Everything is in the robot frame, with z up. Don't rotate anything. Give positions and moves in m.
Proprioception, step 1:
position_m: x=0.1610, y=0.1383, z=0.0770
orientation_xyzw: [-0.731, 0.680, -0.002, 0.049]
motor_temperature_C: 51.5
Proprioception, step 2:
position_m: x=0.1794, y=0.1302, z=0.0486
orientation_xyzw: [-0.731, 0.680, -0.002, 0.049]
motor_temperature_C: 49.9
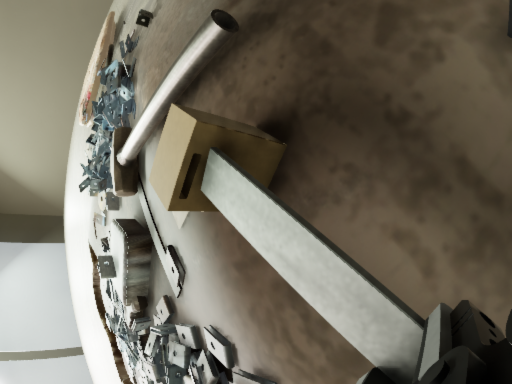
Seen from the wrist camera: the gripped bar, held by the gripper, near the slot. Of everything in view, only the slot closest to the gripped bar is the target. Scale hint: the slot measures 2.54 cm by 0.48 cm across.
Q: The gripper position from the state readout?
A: x=0.1794, y=0.1302, z=0.0486
